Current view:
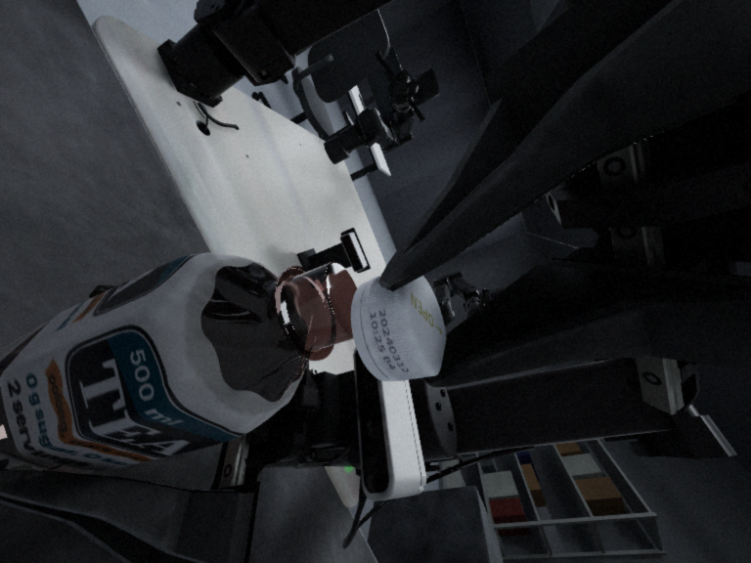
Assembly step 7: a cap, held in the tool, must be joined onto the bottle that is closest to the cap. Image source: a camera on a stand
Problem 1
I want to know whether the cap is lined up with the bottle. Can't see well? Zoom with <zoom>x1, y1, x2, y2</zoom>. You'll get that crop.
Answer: <zoom>240, 200, 500, 460</zoom>
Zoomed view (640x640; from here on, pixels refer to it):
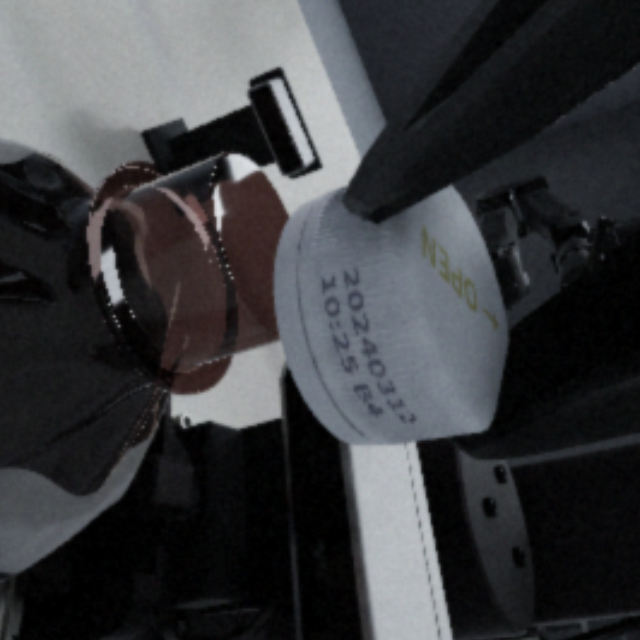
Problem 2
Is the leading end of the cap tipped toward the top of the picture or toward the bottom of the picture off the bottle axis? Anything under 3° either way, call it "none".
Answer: none
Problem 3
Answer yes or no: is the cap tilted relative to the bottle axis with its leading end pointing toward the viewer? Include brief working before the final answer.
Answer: If it were straight, the cap would be seen about 72° from end-on
It's seen about 60° from end-on
Its rear end leans 72 - 60 = 12° toward the viewer, so its leading end points away from the viewer
So: no
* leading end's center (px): [348, 316]
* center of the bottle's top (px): [265, 242]
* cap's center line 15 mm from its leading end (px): [461, 289]
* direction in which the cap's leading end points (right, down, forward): [-0.84, 0.29, 0.47]
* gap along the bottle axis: 7.0 mm
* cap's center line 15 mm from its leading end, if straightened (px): [465, 280]
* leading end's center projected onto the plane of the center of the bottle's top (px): [297, 332]
